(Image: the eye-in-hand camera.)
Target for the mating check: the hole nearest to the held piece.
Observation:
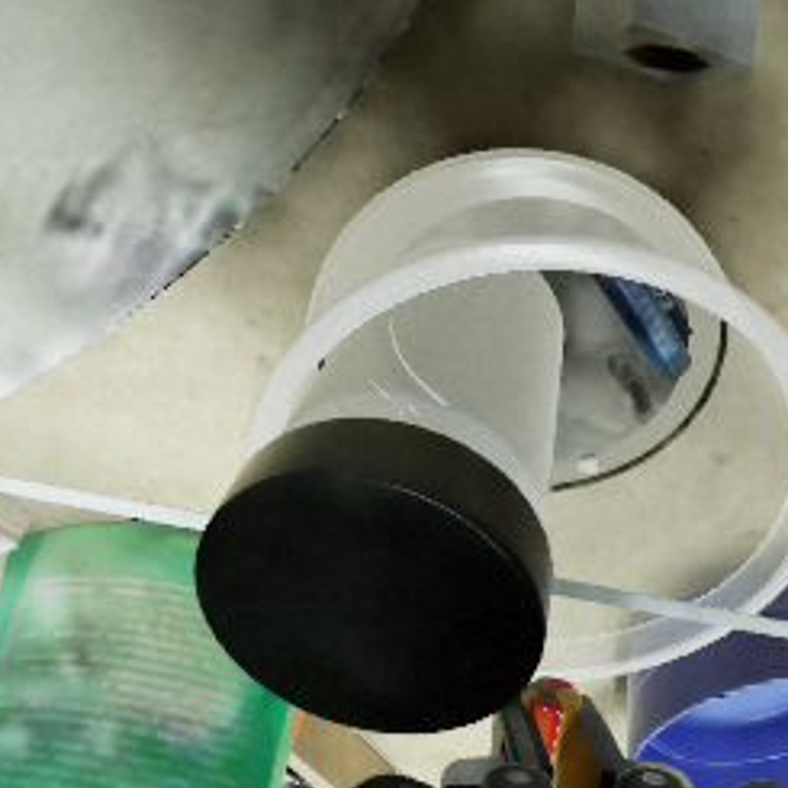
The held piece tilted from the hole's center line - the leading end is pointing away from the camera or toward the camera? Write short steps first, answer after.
If it were straight, the held piece would be seen about 117° from end-on
It's seen about 126° from end-on
Its back end leans 126 - 117 = 9° away from the camera, so its leading end points toward the camera
Answer: toward
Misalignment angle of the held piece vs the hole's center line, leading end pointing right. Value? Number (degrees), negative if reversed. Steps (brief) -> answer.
Leading end at (553,690)
10 mm back along its center line: (545,728)
If it were straight, that would be at (544,732)
The difference has a component of 0.5 px right
At about 4.78 px/mm, that's 0.5 / 4.78 = 0.1 mm
Its back end leans asin(0.1 / 10) = 1° that way, so its leading end points left
Answer: -1
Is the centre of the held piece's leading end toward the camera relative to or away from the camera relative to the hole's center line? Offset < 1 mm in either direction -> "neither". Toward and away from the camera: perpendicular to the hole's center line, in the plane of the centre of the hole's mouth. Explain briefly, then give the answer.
Leading end at (553,690), hole at (667,59)
Gap along the axis ≈ 121.0 mm
Pushed straight in, it lands at (652,61)
Its miss has a component of 4.7 px away from the camera
Scale that way ≈ 1.78 px/mm
Offset = 4.7 / 1.78 = 2.6 mm
Answer: away
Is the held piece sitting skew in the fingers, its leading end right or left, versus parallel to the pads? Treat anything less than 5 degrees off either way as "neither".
neither
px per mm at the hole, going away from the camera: 1.8
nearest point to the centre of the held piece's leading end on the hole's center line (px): (564,698)
